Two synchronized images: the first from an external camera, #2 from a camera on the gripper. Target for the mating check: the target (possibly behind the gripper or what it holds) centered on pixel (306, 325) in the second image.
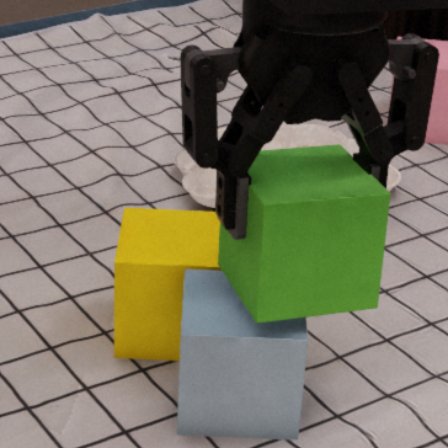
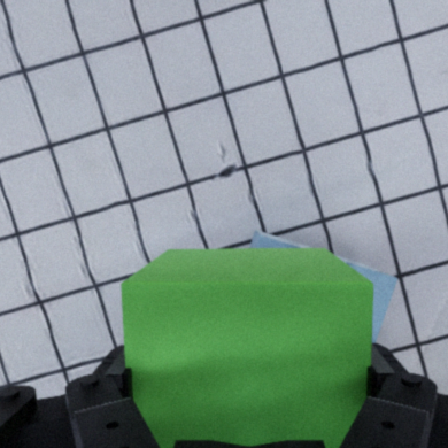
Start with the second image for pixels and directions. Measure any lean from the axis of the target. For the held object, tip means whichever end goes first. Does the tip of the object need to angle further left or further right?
Further left

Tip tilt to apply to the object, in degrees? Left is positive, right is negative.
+1.9°

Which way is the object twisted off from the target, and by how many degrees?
Counterclockwise, 18.2°

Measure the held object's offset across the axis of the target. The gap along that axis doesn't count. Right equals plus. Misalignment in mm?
-27 mm

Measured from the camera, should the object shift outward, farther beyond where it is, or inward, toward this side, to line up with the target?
Outward

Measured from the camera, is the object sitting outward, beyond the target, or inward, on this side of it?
Inward

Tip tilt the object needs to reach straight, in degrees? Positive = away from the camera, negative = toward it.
+2.5°

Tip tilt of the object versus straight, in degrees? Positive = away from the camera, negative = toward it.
-2.5°
